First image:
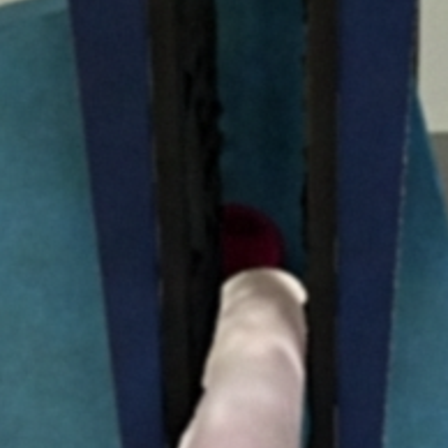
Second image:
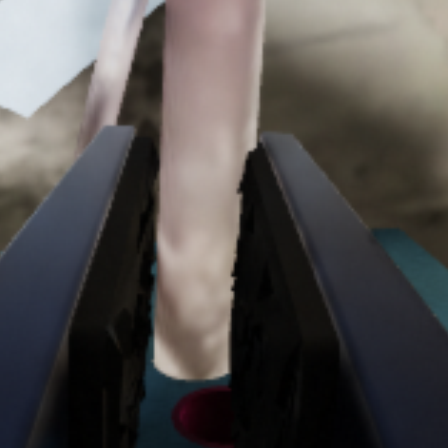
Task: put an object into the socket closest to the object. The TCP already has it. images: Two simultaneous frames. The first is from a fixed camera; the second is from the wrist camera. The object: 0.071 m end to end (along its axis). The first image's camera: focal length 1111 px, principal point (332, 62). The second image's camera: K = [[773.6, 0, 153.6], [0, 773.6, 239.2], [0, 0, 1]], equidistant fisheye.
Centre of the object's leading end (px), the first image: (260, 308)
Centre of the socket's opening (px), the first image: (226, 256)
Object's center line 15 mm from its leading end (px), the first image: (250, 379)
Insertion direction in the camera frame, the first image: [0.01, -0.22, 0.98]
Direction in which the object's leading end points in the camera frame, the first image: [0.01, -0.24, 0.97]
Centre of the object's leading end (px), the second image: (195, 360)
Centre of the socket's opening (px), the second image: (227, 417)
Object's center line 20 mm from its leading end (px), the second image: (205, 205)
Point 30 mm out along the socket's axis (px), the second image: (249, 184)
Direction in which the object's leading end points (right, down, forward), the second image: [-0.03, 0.92, 0.39]
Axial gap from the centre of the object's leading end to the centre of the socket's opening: 5.8 mm
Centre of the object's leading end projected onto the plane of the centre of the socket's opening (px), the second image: (193, 398)
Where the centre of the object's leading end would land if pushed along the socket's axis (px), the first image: (264, 286)

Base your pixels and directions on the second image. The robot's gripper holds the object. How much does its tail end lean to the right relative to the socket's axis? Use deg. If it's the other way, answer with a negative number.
-0.4

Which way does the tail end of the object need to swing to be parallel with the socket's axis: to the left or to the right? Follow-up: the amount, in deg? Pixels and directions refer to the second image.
Right, 0.4°

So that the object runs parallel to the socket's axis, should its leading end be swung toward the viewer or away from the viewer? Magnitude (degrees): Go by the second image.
Away, 1.2°

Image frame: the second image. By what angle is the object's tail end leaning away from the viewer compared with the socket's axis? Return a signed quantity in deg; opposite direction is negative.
+1.2

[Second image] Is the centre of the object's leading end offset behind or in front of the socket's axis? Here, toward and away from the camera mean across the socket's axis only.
Behind

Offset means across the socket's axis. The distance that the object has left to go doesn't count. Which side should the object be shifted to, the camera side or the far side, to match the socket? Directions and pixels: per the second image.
The camera side, 3.3 mm.
